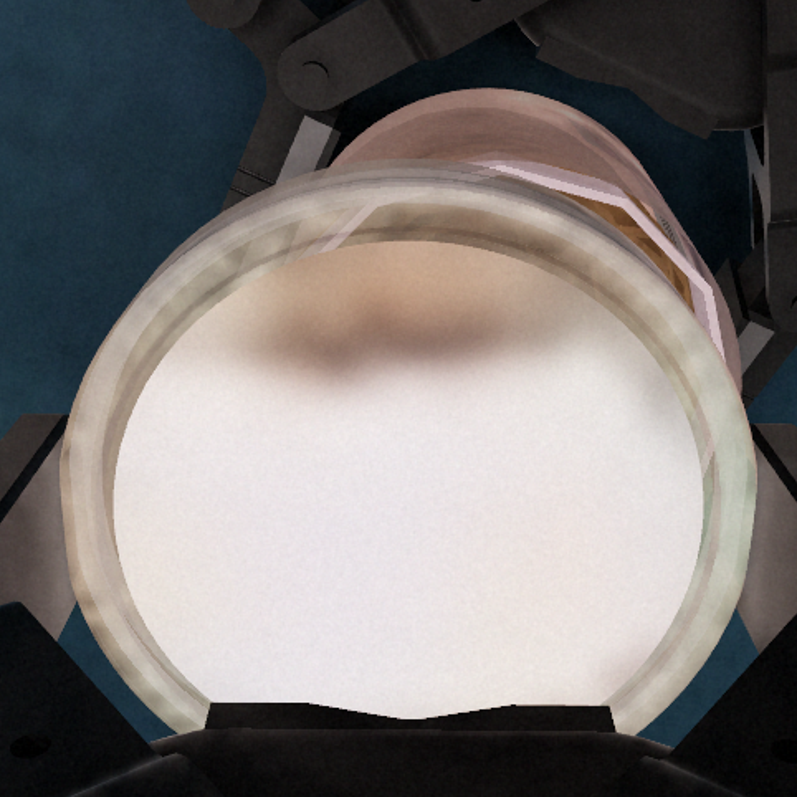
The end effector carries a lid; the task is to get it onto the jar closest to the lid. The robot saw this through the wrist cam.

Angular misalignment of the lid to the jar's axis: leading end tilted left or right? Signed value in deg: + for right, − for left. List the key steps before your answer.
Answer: Leading end at (409, 477)
10 mm back along its center line: (409, 512)
If it were straight, that would be at (410, 514)
The difference has a component of 0.6 px left
At about 8.15 px/mm, that's 0.6 / 8.15 = 0.1 mm
Its tail end leans asin(0.1 / 10) = 1° that way, so its leading end points right
=> 1
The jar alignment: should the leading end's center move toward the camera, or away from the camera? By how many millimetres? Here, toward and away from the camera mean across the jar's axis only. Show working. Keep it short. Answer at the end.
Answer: Leading end at (409, 477), jar at (487, 403)
Gap along the axis ≈ 34.2 mm
Pushed straight on, it lands at (407, 380)
Its miss has a component of 31.3 px toward the camera
Scale that way ≈ 5.84 px/mm
Offset = 31.3 / 5.84 = 5.4 mm
=> away, 5.4 mm
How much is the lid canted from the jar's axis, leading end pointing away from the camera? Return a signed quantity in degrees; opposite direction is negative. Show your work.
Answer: If it were straight, the lid would be seen about 27° from end-on
It's seen about 26° from end-on
Its tail end leans 27 - 26 = 1° toward the camera, so its leading end points away from the camera
=> 1
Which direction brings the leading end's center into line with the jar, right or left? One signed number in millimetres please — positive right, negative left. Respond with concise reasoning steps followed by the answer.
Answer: Leading end at (409, 477), jar at (487, 403)
Gap along the axis ≈ 34.2 mm
Pushed straight on, it lands at (407, 380)
Its miss has a component of 77.0 px left
Scale that way ≈ 6.32 px/mm
Offset = 77.0 / 6.32 = 12.2 mm
=> 12.2
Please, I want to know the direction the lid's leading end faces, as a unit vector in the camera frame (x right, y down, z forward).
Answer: [-0.02, -0.35, 0.94]
